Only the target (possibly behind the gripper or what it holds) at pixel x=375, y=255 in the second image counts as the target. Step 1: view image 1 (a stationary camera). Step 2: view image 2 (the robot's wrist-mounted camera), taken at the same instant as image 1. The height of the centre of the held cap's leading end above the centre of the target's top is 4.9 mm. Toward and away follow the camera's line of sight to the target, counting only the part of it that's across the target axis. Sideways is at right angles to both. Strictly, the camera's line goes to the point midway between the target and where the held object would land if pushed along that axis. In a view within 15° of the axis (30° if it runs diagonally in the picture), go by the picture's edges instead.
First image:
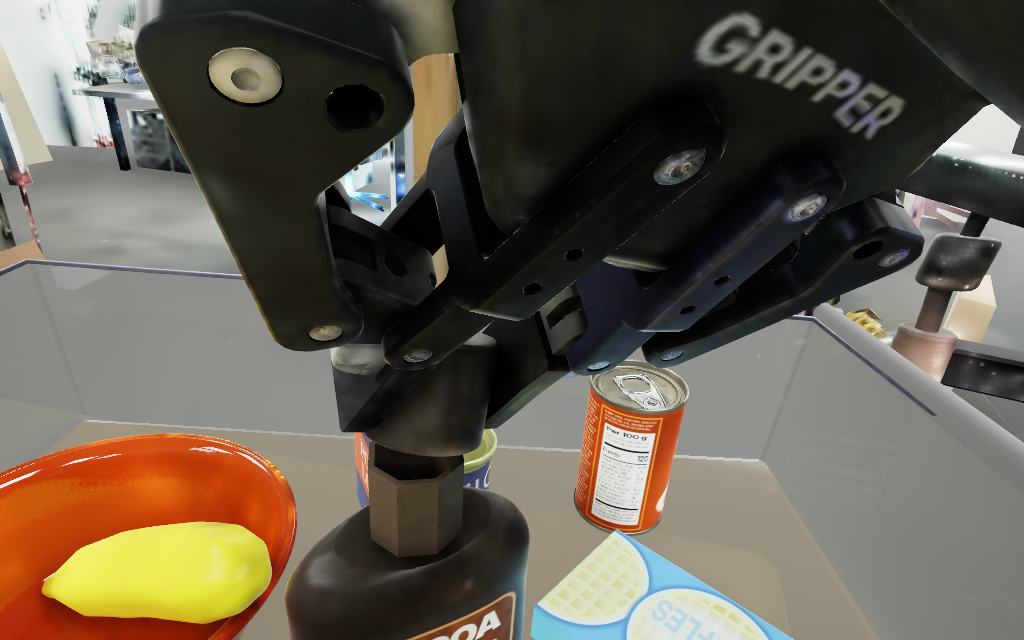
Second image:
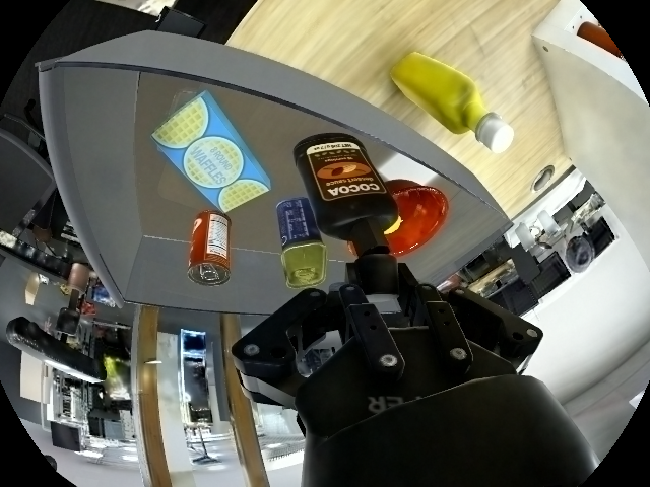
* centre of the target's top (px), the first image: (415, 451)
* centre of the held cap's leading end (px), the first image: (422, 433)
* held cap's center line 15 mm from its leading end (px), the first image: (431, 376)
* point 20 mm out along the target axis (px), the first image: (415, 384)
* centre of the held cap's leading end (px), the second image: (375, 261)
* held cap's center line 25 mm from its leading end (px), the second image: (377, 296)
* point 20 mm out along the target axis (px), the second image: (385, 279)
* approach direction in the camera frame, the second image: [-0.22, -0.78, 0.58]
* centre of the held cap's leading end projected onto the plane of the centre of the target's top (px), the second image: (373, 255)
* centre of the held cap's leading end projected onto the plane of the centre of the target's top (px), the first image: (422, 449)

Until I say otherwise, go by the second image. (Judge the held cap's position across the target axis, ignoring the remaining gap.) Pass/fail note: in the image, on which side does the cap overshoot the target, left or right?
Left

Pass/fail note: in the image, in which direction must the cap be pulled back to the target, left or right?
Right

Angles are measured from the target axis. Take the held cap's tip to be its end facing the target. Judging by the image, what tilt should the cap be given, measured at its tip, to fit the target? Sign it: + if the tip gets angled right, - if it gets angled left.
-17.9°

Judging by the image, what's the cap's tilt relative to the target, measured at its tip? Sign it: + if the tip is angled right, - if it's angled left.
17.9°

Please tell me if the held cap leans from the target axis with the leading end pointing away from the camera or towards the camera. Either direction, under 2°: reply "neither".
towards

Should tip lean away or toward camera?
away

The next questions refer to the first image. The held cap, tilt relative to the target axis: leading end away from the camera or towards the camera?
towards
